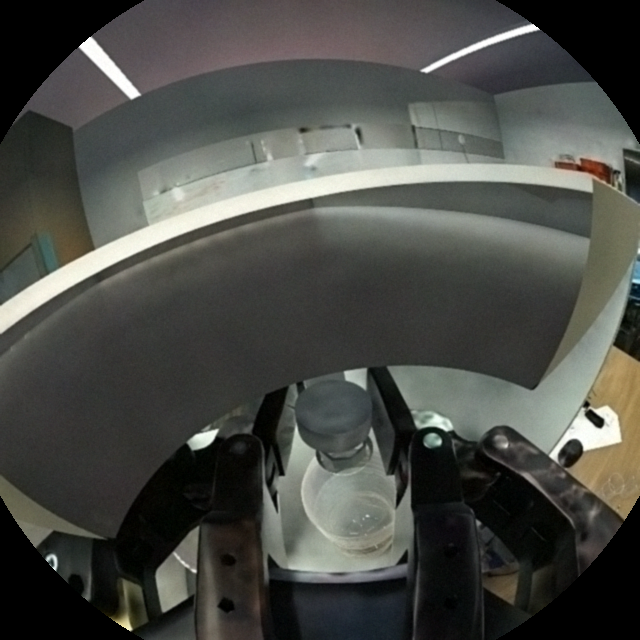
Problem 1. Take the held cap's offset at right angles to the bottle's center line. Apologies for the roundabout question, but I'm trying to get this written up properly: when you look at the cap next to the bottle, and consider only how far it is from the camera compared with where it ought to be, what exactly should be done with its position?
Move it farther from the camera
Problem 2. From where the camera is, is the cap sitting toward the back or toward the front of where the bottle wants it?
front
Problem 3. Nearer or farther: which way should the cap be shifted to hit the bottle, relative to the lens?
Farther
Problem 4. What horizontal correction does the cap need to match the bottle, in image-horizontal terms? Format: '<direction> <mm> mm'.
right 1.4 mm
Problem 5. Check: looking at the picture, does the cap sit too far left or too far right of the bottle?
Too far left
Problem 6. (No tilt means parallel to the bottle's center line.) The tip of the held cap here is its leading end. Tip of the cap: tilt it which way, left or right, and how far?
6.5° to the right
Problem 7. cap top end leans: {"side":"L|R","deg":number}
{"side":"R","deg":6.5}
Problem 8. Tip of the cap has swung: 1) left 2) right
1
